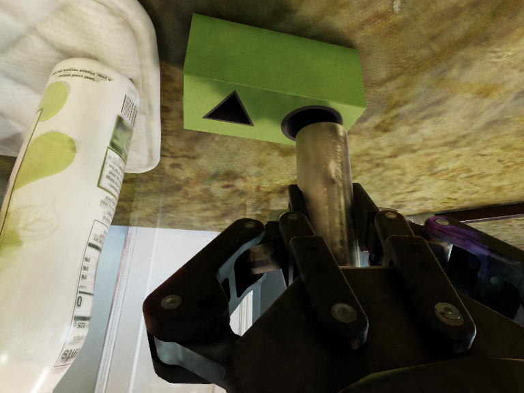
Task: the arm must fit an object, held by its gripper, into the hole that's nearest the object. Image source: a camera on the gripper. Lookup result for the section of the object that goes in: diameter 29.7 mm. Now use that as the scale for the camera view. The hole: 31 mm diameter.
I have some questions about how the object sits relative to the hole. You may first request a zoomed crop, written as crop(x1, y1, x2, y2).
crop(220, 50, 450, 280)
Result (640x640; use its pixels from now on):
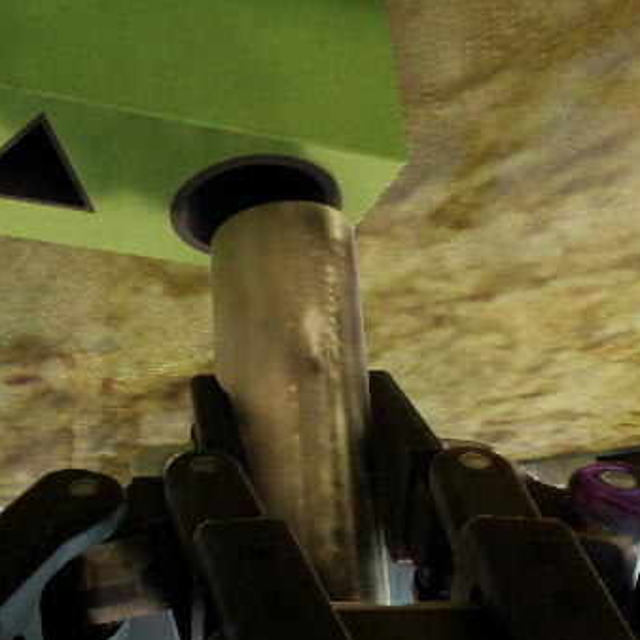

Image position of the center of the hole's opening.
(254, 212)

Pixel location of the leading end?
(281, 239)

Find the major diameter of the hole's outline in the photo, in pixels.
145

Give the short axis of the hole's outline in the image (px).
88

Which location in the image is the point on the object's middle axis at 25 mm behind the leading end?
(288, 347)

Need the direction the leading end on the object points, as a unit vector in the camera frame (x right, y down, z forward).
[0.01, -0.94, 0.35]

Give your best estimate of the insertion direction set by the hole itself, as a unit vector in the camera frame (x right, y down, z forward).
[0.02, -0.91, 0.41]

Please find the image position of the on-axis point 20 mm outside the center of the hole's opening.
(259, 291)

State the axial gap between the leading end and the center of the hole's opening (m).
0.0078

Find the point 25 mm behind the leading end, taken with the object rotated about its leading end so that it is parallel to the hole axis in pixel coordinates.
(288, 343)

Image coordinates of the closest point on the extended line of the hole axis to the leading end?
(256, 242)

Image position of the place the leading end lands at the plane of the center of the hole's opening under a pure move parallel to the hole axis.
(278, 209)

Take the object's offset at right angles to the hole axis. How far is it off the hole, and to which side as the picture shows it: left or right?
5.2 mm to the right

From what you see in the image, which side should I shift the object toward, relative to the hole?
The left

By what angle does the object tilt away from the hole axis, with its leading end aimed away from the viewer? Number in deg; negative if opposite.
-4

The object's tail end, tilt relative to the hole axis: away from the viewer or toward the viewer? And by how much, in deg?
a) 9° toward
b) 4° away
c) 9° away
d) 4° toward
b
